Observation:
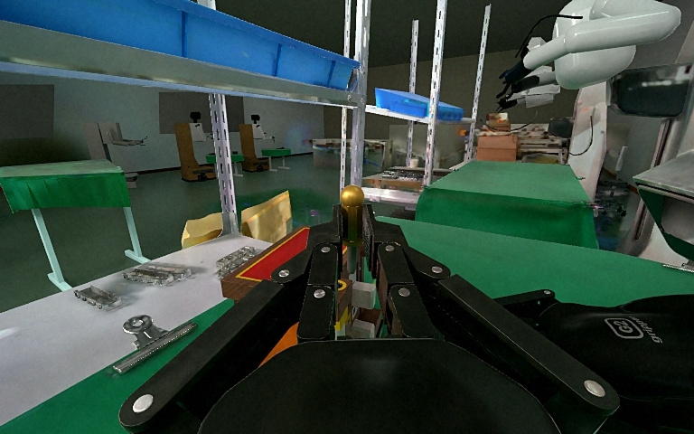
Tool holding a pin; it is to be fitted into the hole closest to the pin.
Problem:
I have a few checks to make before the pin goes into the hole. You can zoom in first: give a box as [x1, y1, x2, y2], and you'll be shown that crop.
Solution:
[280, 220, 380, 320]
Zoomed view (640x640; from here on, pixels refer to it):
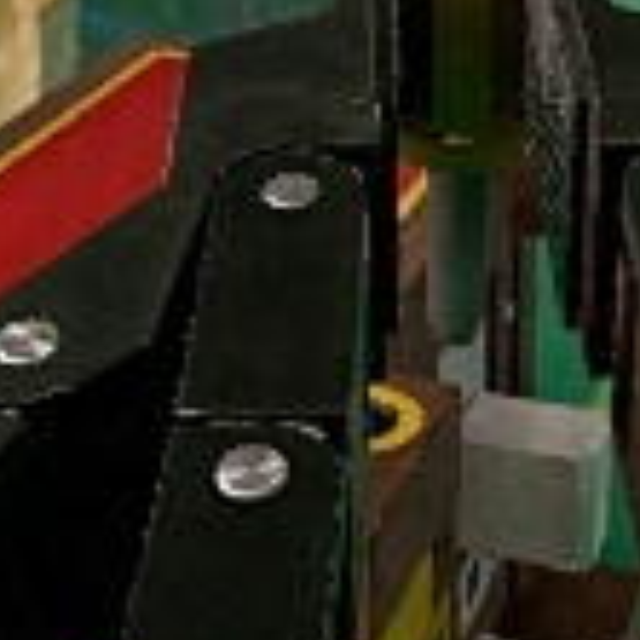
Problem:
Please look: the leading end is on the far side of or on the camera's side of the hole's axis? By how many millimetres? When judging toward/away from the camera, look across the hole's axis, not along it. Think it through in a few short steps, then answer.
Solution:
Leading end at (455, 336), hole at (361, 418)
Gap along the axis ≈ 11.6 mm
Pushed straight in, it lands at (455, 436)
Its miss has a component of 19.0 px towards the camera
Scale that way ≈ 5.13 px/mm
Offset = 19.0 / 5.13 = 3.7 mm
Answer: Camera's side, 3.7 mm
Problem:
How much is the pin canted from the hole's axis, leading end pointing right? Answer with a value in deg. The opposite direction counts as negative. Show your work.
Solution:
Leading end at (455, 336)
30 mm back along its center line: (457, 81)
If it were straight, that would be at (456, 60)
The difference has a component of 0.2 px right
At about 10.45 px/mm, that's 0.2 / 10.45 = 0.0 mm
Its upper end leans asin(0.0 / 30) = 0° that way
Answer: 0
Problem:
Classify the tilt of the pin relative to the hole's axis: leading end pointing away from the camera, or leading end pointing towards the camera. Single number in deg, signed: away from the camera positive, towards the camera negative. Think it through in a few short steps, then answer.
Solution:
If it were straight, the pin would be seen about 61° from end-on
It's seen about 52° from end-on
Its upper end leans 61 - 52 = 9° towards the camera, so its leading end points away from the camera
Answer: 9
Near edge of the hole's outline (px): (360, 436)
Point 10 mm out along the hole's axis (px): (360, 333)
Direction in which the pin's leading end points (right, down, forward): [0.00, 0.89, 0.45]
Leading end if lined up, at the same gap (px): (360, 319)
